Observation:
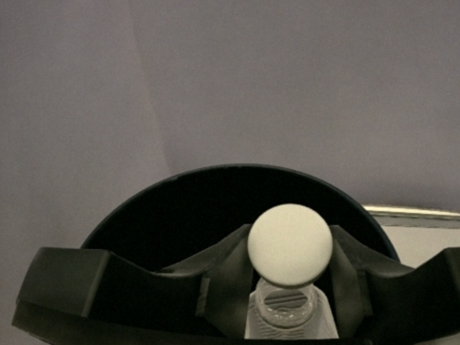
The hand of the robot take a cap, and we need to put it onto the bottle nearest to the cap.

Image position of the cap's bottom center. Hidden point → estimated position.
(290, 249)

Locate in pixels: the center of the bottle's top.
(285, 288)

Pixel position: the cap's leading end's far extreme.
(288, 212)

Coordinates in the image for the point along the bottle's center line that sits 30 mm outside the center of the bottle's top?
(283, 259)

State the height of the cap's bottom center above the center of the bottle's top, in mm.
40.1

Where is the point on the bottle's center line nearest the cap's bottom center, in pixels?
(282, 247)

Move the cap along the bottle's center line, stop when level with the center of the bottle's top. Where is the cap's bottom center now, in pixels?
(291, 290)

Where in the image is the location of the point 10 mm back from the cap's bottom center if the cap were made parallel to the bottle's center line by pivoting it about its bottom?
(290, 236)

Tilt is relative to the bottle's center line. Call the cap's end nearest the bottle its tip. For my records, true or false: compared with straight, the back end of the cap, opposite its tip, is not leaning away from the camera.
True

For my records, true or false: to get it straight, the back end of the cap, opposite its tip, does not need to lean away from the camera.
False

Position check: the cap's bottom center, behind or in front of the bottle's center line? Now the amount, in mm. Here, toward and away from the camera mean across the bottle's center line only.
1.9 mm in front

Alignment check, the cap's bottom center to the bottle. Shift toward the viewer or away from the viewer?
Away

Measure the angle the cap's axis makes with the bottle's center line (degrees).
24
